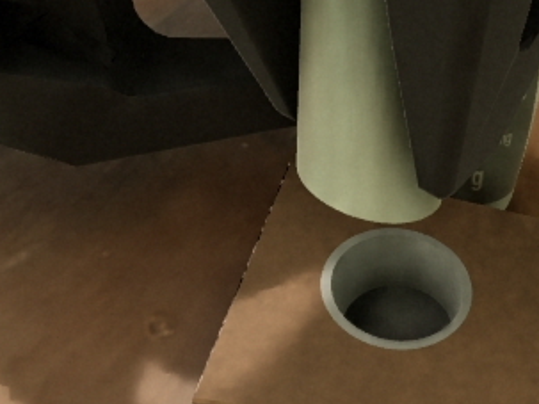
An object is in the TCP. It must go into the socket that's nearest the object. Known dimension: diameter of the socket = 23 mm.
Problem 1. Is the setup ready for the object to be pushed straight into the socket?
Not yet. Tilt the object's tail end 7° left and 11° to the near side, pivoting on its leading end. Shift the object 3.5 mm right and 2.6 mm to the far side. Then push it straight in.

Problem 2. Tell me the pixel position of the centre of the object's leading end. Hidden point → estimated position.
x=373, y=181

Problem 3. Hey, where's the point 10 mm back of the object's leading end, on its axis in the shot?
x=380, y=91

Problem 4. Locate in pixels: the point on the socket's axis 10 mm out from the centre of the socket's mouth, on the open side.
x=400, y=244

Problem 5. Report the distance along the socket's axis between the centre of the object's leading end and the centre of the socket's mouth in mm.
23.6 mm

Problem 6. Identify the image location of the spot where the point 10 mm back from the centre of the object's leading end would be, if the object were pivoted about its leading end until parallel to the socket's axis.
x=368, y=98

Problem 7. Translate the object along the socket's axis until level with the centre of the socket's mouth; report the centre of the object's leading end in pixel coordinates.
x=379, y=296

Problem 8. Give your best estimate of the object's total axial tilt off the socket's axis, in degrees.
13
